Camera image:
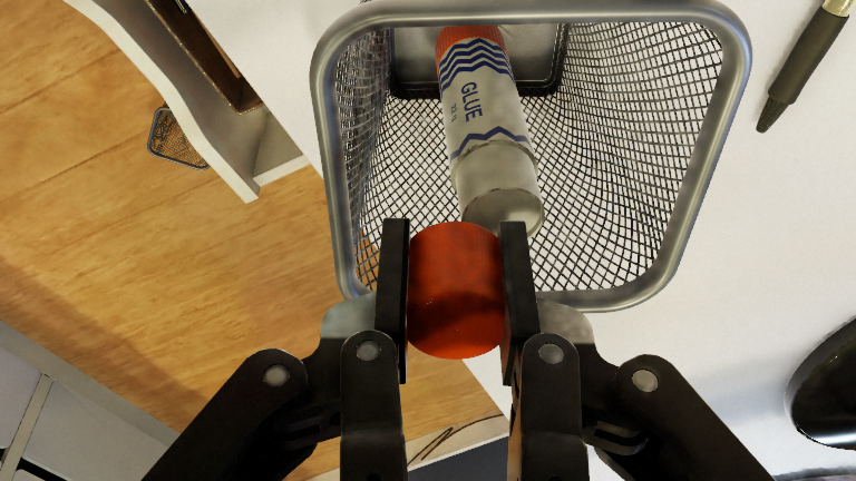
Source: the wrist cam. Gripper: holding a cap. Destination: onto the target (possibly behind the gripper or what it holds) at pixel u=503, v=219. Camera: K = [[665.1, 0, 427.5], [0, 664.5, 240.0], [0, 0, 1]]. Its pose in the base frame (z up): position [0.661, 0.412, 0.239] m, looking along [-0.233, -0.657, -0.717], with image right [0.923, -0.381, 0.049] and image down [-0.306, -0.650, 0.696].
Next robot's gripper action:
Swing the cap's rear end 3 deg right, pivoting on its leading end. Move the cap 14.9 mm right. Then guide it straight on.
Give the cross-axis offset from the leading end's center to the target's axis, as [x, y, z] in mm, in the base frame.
[14.5, -3.3, 0.0]
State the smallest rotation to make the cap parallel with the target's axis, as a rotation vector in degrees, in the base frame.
[1, 3, 0]
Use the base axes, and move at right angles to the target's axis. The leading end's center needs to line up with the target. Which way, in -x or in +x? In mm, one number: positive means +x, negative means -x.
14.5
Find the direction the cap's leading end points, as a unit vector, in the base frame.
[0.05, -0.02, -1.00]
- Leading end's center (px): [454, 257]
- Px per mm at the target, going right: 3.6
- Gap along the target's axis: 11.8 mm
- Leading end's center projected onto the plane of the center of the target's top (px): [450, 227]
